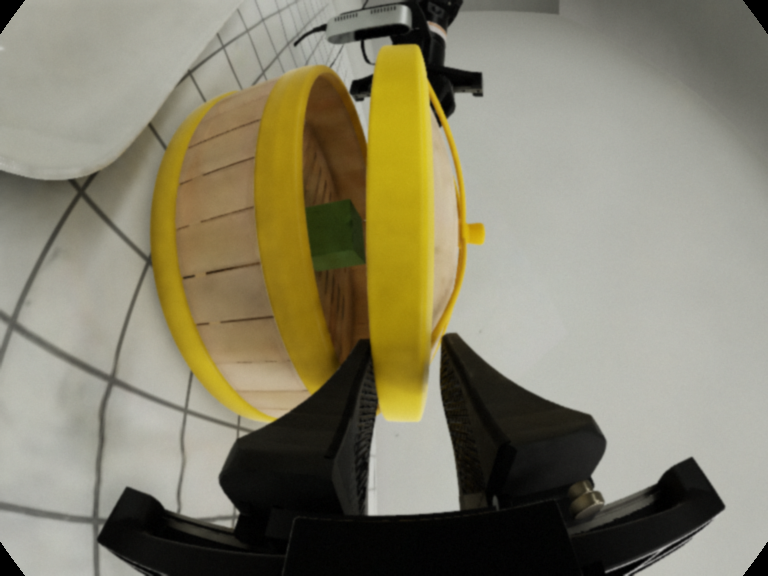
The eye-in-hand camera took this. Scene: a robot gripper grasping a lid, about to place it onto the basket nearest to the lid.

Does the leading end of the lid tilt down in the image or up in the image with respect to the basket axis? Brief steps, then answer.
Leading end at [397, 233]
50 mm back along its center line: [479, 234]
If it were straight, that would be at [478, 223]
The difference has a component of 11.0 px down in the image
At about 1.63 px/mm, that's 11.0 / 1.63 = 6.7 mm
Its back end leans asin(6.7 / 50) = 8° that way, so its leading end points up in the image
=> up
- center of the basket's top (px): [367, 238]
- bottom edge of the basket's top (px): [391, 393]
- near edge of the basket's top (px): [306, 248]
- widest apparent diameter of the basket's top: 353 px
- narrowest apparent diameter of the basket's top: 79 px
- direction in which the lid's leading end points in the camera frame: [-0.99, -0.01, 0.14]
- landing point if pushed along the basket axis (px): [366, 238]
